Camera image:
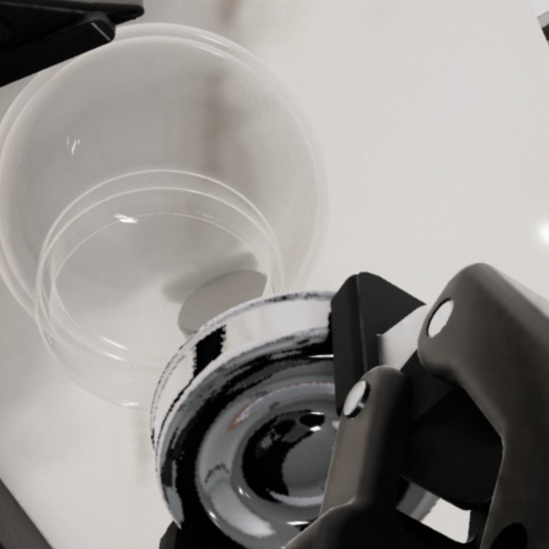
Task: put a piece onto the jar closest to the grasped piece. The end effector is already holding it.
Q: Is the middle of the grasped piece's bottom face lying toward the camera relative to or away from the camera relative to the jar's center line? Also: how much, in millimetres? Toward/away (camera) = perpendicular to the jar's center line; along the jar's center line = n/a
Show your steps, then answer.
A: Leading end at [299, 415], jar at [163, 314]
Gap along the axis ≈ 26.0 mm
Pushed straight on, it lands at [284, 335]
Its miss has a component of 33.8 px away from the camera
Scale that way ≈ 4.31 px/mm
Offset = 33.8 / 4.31 = 7.8 mm
=> 7.8 mm away

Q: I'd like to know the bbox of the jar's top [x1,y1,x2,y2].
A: [37, 205, 286, 413]

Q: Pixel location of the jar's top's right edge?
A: [287, 300]

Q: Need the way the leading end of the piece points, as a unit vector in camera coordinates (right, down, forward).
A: [-0.14, -0.48, 0.87]

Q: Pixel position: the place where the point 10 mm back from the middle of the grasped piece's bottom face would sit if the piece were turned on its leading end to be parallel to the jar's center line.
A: [306, 451]

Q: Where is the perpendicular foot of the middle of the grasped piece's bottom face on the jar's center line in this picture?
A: [165, 395]

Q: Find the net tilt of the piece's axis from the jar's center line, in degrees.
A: 1
